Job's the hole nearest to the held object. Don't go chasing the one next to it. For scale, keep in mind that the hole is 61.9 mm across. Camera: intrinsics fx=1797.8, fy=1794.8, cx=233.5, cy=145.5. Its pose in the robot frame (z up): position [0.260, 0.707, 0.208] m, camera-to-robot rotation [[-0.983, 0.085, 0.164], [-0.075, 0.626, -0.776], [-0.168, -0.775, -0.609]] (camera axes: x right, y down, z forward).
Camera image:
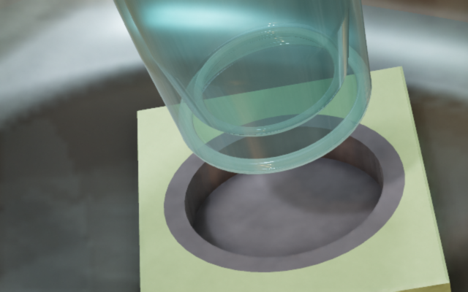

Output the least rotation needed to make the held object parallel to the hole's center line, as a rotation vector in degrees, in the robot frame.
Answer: [6, -4, 0]

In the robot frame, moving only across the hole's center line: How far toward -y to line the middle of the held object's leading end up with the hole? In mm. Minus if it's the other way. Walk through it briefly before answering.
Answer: Move to the right ≈ -2.6 mm, along [-0.98, -0.18, 0.00]
Move away from the viewer ≈ 3.5 mm, along [0.18, -0.98, 0.00]
y: -2.6 × -0.18 + 3.5 × -0.98 = -3.0 mm
=> 3.0

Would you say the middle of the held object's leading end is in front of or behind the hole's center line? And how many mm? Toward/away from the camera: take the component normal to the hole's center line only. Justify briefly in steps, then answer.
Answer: Lower end at (275, 105), hole at (283, 189)
Gap along the axis ≈ 34.4 mm
Pushed straight in, it lands at (293, 194)
Its miss has a component of 7.2 px toward the viewer
Scale that way ≈ 2.06 px/mm
Offset = 7.2 / 2.06 = 3.5 mm
=> In front, 3.5 mm

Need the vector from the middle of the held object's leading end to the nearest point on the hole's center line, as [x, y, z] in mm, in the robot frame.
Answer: [3.2, -3.0, 0.0]

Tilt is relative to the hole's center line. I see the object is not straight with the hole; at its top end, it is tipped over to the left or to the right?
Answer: It is tipped to the left.

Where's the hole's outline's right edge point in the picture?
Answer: (382, 169)

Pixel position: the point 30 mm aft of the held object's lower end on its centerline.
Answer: (252, 30)

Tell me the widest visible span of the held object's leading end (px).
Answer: 195 px

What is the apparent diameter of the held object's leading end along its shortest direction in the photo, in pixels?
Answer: 130 px

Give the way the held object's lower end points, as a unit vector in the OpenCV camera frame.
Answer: [0.24, 0.70, 0.68]

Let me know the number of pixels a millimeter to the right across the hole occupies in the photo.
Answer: 3.2

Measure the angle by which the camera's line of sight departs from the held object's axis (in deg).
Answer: 48 degrees

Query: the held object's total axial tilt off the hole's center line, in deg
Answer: 7 degrees
